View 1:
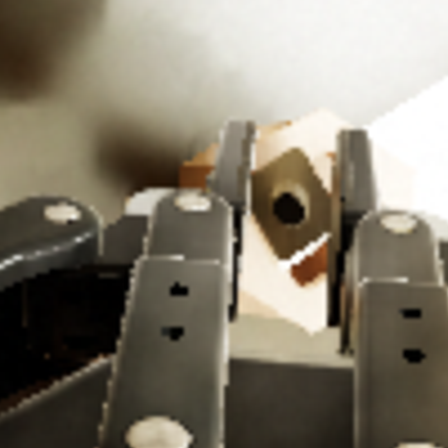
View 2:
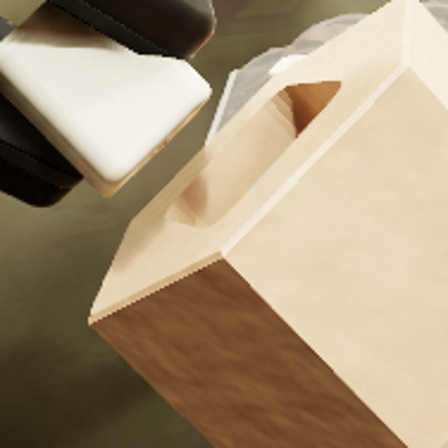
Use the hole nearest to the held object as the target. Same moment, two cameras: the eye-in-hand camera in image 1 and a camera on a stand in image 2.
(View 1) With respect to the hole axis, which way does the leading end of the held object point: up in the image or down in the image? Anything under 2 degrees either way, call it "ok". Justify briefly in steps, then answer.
Leading end at (287,216)
10 mm back along its center line: (288,208)
If it were straight, that would be at (292,217)
The difference has a component of 8.5 px up in the image
At about 5.31 px/mm, that's 8.5 / 5.31 = 1.6 mm
Its rear end leans asin(1.6 / 10) = 9° that way, so its leading end points down in the image
Answer: down
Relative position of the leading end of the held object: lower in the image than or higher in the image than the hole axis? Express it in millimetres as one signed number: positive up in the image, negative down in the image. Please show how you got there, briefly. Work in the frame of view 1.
Leading end at (287,216), hole at (317,220)
Gap along the axis ≈ 6.1 mm
Pushed straight in, it lands at (284,216)
Its miss has a component of 4.0 px up in the image
Scale that way ≈ 4.89 px/mm
Offset = 4.0 / 4.89 = 0.8 mm
Answer: +0.8
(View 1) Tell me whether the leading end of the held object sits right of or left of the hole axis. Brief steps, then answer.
Leading end at (287,216), hole at (317,220)
Gap along the axis ≈ 6.1 mm
Pushed straight in, it lands at (284,216)
Its miss has a component of 33.6 px left
Scale that way ≈ 4.89 px/mm
Offset = 33.6 / 4.89 = 6.9 mm
Answer: left
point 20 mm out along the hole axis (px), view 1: (331,221)
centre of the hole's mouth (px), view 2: (249,151)
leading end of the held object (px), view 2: (159,148)
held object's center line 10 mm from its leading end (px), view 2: (88,76)
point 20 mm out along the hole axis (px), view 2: (109,2)
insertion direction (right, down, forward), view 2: [0.67, 0.69, 0.27]
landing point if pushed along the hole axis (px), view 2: (200,191)
